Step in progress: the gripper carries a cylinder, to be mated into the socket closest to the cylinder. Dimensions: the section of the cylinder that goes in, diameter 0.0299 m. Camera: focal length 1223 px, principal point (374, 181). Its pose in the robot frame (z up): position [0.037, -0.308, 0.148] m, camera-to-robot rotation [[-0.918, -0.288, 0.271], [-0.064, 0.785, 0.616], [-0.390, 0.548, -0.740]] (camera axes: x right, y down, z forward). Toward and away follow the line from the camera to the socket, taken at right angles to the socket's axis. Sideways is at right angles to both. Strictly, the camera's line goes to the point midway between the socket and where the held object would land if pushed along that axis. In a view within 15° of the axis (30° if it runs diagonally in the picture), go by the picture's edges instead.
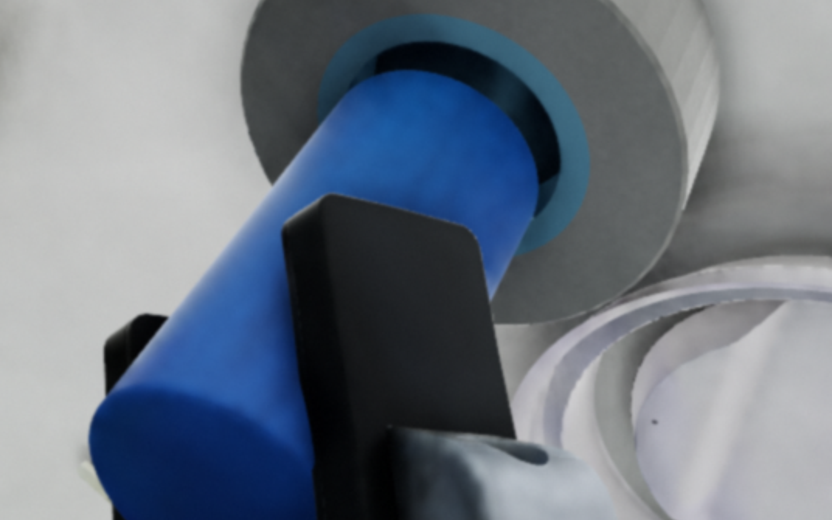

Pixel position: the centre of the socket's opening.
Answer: (448, 143)
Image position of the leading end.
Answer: (431, 166)
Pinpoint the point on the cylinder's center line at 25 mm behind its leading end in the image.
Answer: (355, 282)
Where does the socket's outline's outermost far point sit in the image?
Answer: (401, 214)
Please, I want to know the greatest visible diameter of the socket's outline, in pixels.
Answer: 231
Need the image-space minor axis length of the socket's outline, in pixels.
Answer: 179
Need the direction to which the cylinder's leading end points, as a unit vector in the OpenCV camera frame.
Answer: [0.39, -0.55, 0.73]
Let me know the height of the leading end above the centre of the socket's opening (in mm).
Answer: 2.2
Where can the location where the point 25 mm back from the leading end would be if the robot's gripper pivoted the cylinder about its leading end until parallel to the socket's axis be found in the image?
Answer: (355, 281)
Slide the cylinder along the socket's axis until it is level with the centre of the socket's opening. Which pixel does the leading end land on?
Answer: (437, 157)
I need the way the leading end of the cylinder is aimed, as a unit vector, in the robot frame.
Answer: [0.00, -0.01, -1.00]
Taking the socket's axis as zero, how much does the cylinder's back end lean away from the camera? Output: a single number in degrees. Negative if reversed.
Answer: 0
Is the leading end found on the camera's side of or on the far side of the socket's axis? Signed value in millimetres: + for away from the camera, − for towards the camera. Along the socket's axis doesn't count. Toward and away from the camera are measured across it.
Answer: 3.0
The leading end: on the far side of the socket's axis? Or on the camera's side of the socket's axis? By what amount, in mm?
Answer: 3.0 mm to the far side
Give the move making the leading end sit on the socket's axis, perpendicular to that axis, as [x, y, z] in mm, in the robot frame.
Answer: [-1.3, -2.8, 0.0]
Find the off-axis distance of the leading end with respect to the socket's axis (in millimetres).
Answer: 3.0
